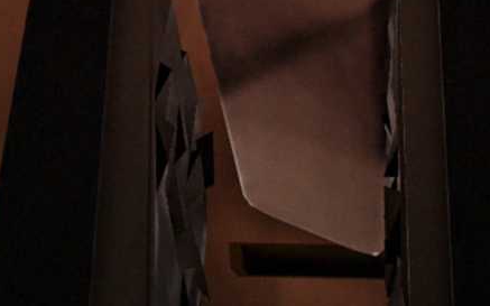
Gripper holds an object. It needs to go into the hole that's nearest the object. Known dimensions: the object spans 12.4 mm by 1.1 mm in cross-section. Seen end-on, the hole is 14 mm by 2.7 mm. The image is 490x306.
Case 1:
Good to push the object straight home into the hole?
Not yet. Twist the object 22 deg counterclockwise, as seen from its back end. Then push it straight in.

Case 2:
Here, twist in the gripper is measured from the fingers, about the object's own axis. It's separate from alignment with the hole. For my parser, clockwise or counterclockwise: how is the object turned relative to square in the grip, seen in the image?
clockwise

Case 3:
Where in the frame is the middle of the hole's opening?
(320, 261)

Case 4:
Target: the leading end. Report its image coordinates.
(314, 230)

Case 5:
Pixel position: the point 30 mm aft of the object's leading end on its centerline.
(291, 58)

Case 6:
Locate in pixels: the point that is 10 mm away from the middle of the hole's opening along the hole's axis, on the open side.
(314, 219)

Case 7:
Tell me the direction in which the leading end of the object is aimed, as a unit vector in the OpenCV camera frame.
[0.07, 0.46, 0.88]

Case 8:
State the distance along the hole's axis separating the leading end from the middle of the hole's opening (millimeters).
8.9 mm

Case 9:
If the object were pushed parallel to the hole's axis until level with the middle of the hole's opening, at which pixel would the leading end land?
(320, 266)

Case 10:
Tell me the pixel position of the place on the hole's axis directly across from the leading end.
(315, 224)
